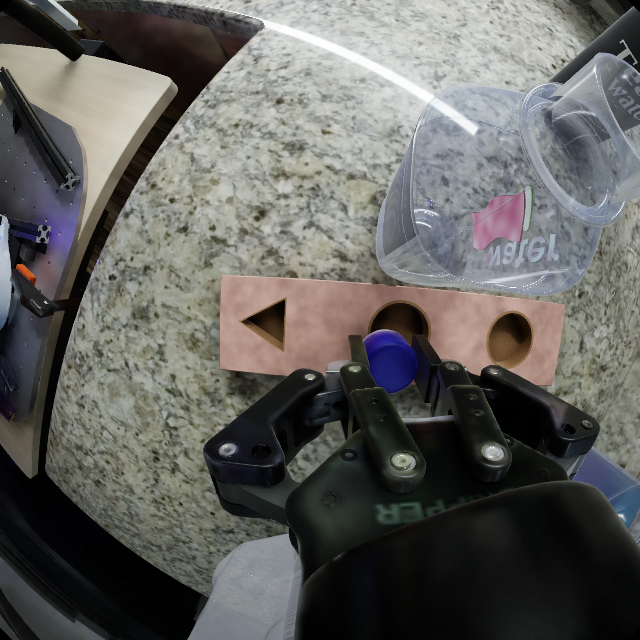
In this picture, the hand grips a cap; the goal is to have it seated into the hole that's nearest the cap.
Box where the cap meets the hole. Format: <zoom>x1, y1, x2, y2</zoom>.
<zoom>280, 280, 450, 450</zoom>
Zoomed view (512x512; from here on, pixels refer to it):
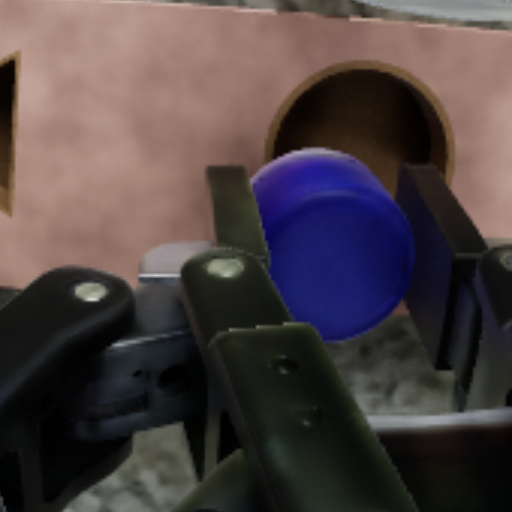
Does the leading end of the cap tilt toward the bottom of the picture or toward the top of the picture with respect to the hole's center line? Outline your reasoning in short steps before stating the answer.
Leading end at (311, 226)
20 mm back along its center line: (333, 267)
If it were straight, that would be at (328, 254)
The difference has a component of 13.7 px toward the bottom of the picture
At about 5.66 px/mm, that's 13.7 / 5.66 = 2.4 mm
Its rear end leans asin(2.4 / 20) = 7° that way, so its leading end points toward the top of the picture
Final answer: Up
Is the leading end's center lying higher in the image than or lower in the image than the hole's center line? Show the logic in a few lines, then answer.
Leading end at (311, 226), hole at (361, 159)
Gap along the axis ≈ 9.5 mm
Pushed straight in, it lands at (304, 214)
Its miss has a component of 55.0 px toward the bottom of the picture
Scale that way ≈ 4.91 px/mm
Offset = 55.0 / 4.91 = 11.2 mm
Final answer: Lower
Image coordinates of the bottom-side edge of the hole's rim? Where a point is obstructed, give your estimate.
(357, 247)
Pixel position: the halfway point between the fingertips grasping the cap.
(316, 213)
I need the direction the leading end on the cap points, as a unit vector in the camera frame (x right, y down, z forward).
[0.01, -0.25, 0.97]
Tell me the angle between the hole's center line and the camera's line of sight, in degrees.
15
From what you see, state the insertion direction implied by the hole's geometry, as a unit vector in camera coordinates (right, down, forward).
[0.06, -0.13, 0.99]
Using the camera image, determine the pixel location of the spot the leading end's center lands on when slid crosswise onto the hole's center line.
(371, 168)
